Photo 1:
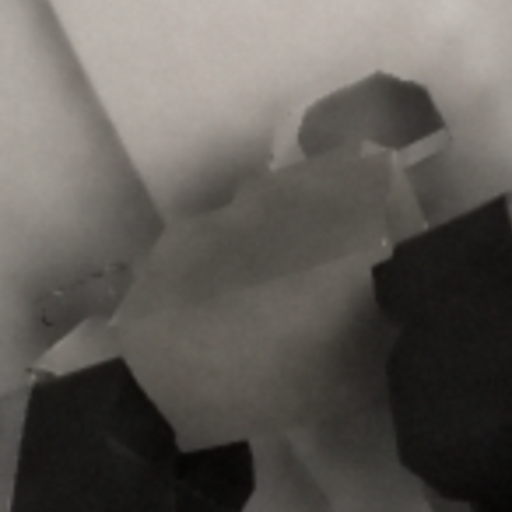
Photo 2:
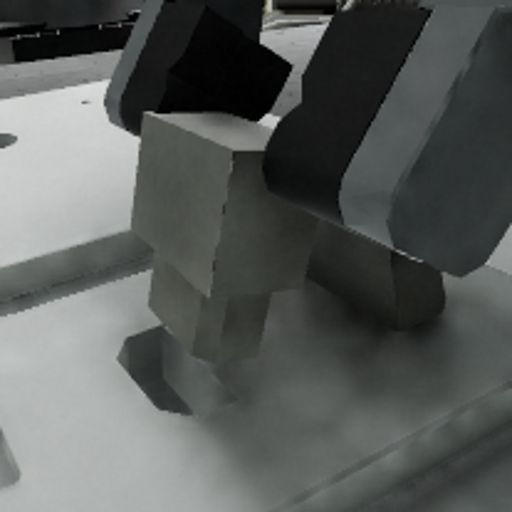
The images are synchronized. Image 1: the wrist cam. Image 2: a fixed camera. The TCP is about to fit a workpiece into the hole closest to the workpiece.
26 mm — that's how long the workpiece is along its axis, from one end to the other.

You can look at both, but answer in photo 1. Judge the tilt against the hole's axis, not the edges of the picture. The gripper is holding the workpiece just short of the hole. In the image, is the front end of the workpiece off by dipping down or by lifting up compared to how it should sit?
up
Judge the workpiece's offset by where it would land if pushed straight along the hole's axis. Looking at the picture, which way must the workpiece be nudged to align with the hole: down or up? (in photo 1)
Up
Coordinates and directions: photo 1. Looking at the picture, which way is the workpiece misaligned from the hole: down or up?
Down
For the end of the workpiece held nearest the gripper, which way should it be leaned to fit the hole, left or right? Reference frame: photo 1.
left
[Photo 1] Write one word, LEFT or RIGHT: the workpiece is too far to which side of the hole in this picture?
LEFT
